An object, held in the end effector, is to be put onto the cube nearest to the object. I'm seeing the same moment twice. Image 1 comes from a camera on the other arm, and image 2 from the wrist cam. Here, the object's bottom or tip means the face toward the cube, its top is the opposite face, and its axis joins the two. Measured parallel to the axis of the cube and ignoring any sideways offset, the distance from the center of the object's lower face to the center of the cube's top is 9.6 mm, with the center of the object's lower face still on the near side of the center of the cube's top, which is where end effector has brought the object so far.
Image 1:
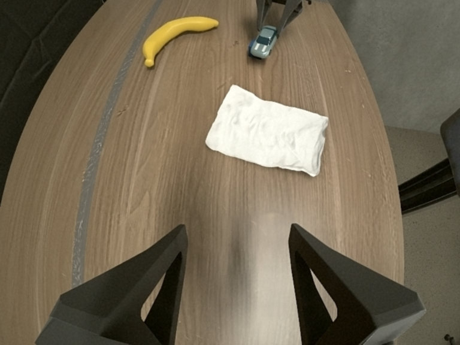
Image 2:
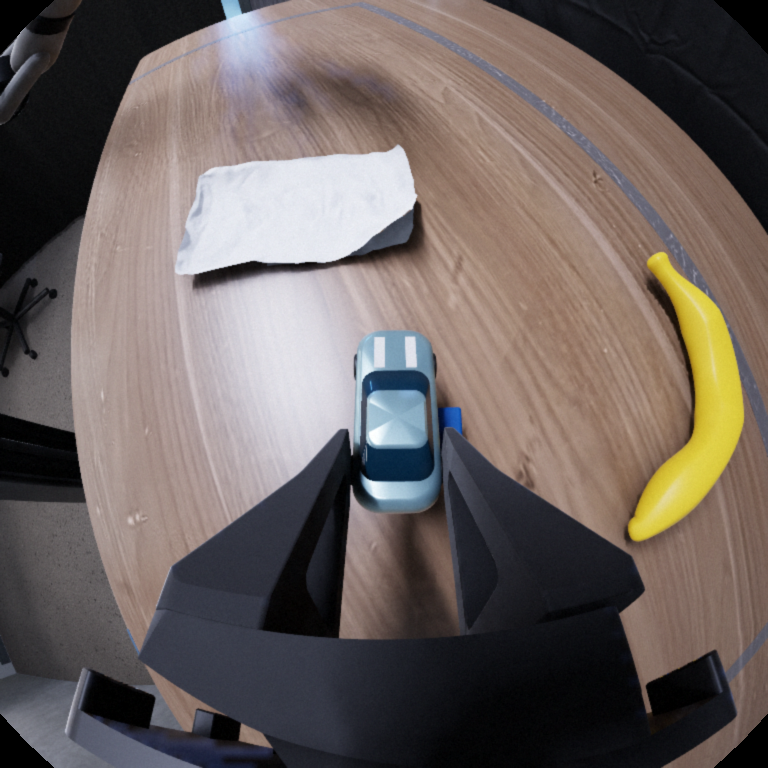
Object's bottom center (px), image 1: (265, 43)
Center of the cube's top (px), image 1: (257, 43)
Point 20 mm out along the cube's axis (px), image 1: (258, 34)
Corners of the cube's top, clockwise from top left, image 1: (253, 38), (267, 42), (262, 49), (248, 45)
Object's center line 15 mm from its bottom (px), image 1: (265, 37)
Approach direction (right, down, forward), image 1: [0.04, 0.35, 0.94]
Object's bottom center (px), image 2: (395, 421)
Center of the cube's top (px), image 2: (433, 437)
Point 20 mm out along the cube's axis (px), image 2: (439, 430)
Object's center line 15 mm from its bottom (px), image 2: (396, 404)
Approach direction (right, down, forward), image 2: [0.03, 0.26, 0.96]
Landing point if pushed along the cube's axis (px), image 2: (395, 424)
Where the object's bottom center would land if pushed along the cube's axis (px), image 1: (265, 47)

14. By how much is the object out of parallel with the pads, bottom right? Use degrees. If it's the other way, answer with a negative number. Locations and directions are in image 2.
-0.4

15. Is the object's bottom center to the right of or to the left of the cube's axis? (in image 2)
Left

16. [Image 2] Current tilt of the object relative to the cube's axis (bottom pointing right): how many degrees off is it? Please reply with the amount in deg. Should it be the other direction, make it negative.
-0.6

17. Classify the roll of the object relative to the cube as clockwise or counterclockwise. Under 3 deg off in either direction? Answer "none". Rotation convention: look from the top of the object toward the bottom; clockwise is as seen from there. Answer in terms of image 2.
none

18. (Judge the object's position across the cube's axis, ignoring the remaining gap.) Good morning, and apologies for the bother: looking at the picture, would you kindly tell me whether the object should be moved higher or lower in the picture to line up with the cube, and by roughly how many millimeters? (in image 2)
Lower, by 5.4 mm

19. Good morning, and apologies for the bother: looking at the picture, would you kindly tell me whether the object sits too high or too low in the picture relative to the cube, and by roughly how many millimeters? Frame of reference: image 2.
Too high, by 5.4 mm

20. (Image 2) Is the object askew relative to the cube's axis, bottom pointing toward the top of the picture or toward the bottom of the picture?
Down

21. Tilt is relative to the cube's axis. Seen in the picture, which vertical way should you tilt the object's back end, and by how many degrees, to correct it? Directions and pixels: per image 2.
Down, 12.8°
